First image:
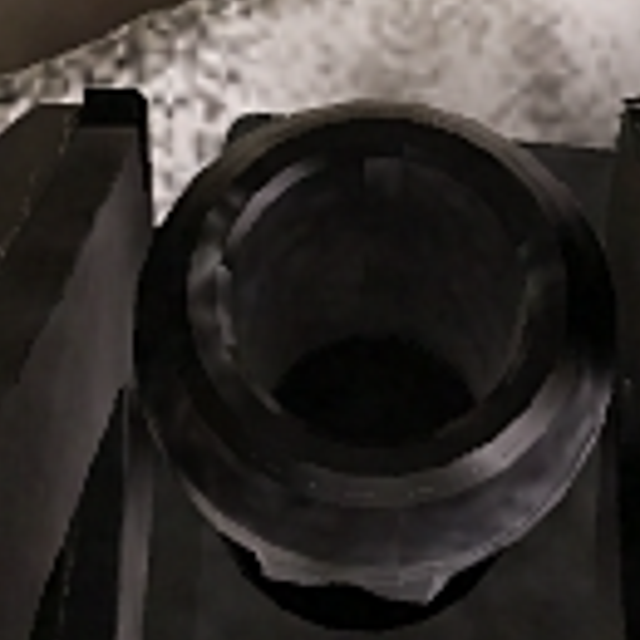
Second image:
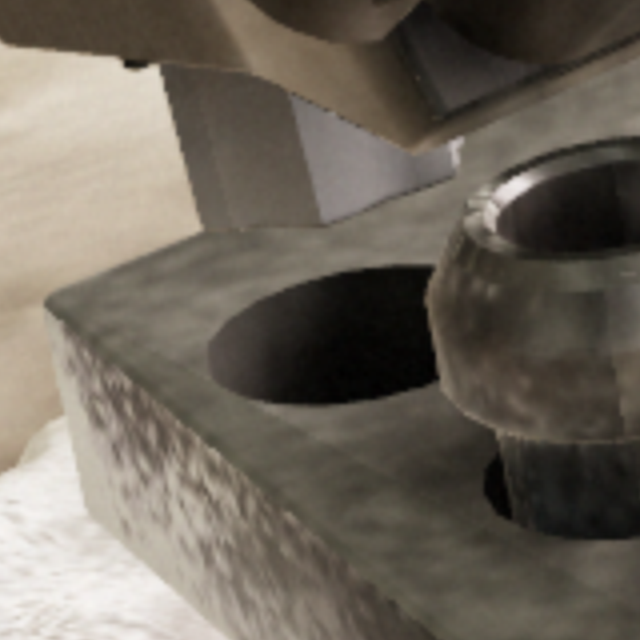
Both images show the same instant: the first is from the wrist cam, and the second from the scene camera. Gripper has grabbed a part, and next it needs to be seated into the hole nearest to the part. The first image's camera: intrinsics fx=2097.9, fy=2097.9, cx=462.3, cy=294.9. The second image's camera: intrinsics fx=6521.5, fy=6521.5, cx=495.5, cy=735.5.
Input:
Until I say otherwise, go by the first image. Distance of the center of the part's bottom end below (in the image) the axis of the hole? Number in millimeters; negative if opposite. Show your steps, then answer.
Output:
Leading end at (370, 457), hole at (365, 474)
Gap along the axis ≈ 9.7 mm
Pushed straight in, it lands at (369, 474)
Its miss has a component of 0.0 px toward the top of the picture
Scale that way ≈ 16.86 px/mm
Offset = 0.0 / 16.86 = 0.0 mm
Answer: 0.0

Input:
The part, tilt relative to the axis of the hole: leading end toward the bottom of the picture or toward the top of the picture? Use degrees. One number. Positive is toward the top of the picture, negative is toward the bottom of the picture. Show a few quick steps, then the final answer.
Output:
Leading end at (370, 457)
20 mm back along its center line: (375, 349)
If it were straight, that would be at (372, 410)
The difference has a component of 61.3 px toward the top of the picture
At about 21.76 px/mm, that's 61.3 / 21.76 = 2.8 mm
Its top leans asin(2.8 / 20) = 8° that way, so its leading end points toward the bottom of the picture
Answer: -8
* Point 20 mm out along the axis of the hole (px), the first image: (367, 435)
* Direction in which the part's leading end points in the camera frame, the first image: [-0.05, 0.32, 0.95]
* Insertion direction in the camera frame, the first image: [-0.05, 0.18, 0.98]
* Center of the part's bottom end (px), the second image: (335, 184)
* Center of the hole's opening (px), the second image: (359, 336)
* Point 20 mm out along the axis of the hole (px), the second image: (302, 22)
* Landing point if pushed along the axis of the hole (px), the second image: (362, 334)
